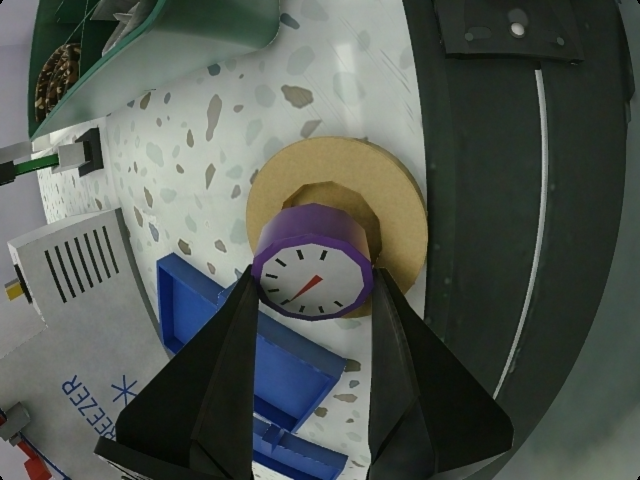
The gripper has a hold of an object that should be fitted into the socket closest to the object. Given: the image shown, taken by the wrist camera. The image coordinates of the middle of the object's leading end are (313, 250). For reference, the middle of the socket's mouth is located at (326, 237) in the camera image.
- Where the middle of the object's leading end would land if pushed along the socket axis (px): (323, 240)
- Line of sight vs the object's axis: 40°
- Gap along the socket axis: 13.0 mm
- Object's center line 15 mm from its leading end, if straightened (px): (298, 265)

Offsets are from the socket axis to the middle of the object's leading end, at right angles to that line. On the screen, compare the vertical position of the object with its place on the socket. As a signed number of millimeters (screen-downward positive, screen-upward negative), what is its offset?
+1.9 mm

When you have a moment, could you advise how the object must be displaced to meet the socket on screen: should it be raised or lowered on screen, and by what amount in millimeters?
Raised, 1.9 mm

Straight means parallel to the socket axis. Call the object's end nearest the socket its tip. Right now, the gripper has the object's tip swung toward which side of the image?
Left

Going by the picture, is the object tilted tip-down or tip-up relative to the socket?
tip-up

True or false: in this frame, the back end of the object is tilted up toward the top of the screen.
False
